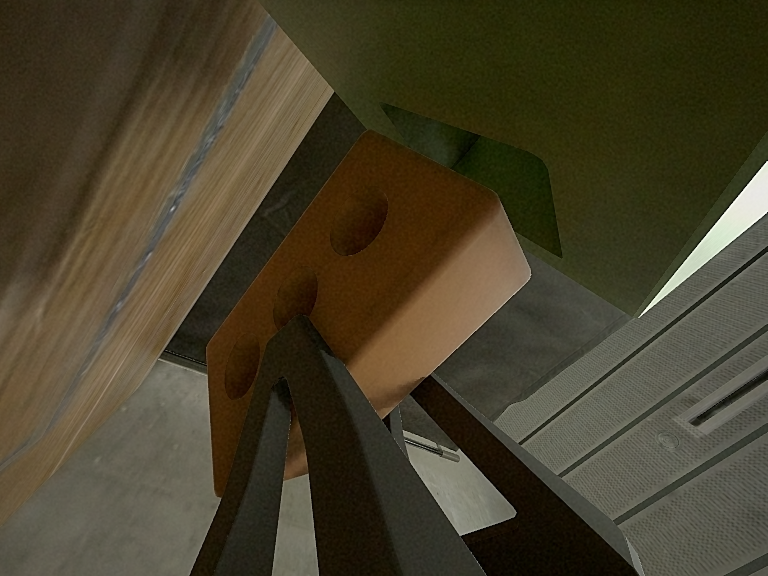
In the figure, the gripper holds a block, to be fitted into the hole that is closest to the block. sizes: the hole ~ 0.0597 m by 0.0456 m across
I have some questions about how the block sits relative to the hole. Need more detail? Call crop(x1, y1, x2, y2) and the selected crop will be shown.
crop(230, 20, 680, 470)
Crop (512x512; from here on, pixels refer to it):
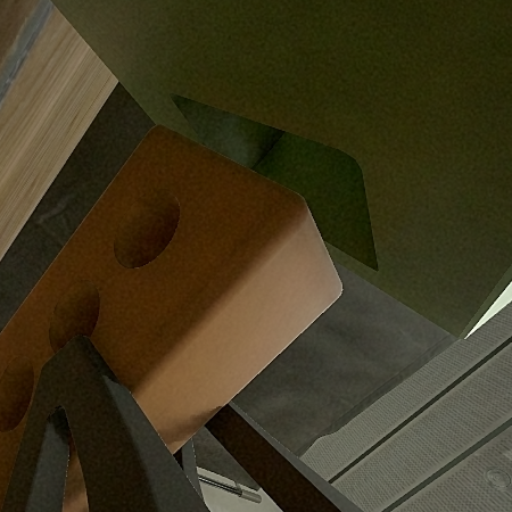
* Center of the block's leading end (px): [250, 200]
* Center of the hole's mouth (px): [270, 180]
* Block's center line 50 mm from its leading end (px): [131, 335]
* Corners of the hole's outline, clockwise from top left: [165, 90], [359, 156], [379, 273], [237, 189]
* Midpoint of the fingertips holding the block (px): [127, 362]
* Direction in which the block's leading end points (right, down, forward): [0.65, -0.73, -0.22]
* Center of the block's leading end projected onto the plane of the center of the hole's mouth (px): [271, 175]
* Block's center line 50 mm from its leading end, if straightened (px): [133, 336]
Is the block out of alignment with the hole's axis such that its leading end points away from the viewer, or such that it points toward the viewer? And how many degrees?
0°
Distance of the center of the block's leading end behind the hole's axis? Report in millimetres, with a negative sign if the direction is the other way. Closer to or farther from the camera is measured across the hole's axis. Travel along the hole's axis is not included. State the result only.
-4
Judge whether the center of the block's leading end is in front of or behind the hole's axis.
In front
